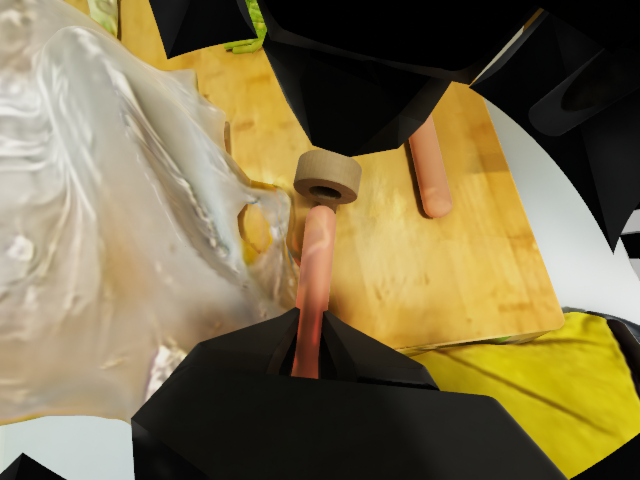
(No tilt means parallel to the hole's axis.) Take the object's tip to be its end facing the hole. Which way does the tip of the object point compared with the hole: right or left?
Left

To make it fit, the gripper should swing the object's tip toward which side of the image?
Right

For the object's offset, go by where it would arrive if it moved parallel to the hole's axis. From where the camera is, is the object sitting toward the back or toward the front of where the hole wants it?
back
